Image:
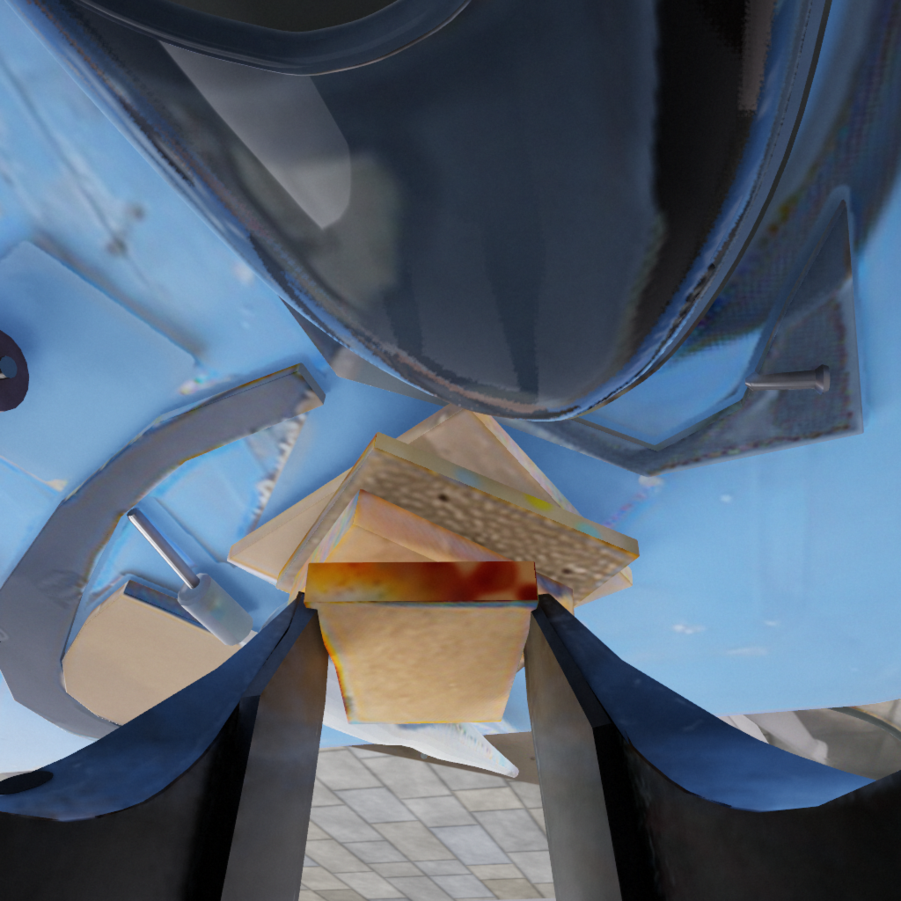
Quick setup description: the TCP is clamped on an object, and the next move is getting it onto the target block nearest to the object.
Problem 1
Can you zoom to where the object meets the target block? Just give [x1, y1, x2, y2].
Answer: [240, 370, 710, 840]
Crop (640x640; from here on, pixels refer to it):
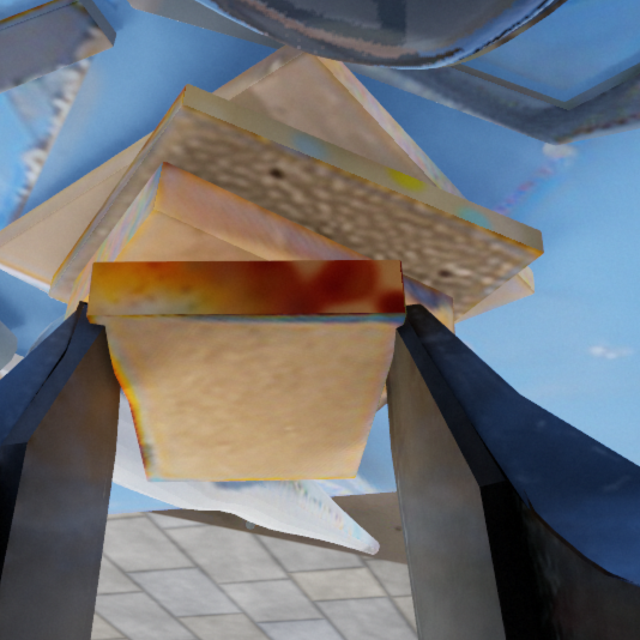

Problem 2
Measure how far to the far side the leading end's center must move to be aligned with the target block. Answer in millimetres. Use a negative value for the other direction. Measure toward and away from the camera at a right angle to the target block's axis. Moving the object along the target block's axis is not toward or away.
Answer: 2

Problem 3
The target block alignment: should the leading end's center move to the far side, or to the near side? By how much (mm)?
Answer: 2 mm to the far side

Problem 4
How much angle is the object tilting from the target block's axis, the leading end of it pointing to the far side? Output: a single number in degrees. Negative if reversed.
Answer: -4

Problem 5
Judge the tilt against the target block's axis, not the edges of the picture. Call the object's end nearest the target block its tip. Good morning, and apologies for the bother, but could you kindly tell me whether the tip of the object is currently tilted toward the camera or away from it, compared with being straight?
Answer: Toward

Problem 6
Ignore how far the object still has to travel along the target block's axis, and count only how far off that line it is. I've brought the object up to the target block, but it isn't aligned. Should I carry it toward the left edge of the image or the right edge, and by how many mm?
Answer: The right edge, 2 mm

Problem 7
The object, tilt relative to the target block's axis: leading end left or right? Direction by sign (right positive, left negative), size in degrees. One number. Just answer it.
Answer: -5

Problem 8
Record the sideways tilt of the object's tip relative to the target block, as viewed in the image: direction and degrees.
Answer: Left, 5°
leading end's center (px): (249, 359)
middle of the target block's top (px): (264, 335)
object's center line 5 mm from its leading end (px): (249, 391)
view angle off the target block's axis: 58 degrees
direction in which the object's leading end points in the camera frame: [-0.02, -0.76, 0.65]
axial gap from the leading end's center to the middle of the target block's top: 6 mm
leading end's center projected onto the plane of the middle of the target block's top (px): (253, 326)
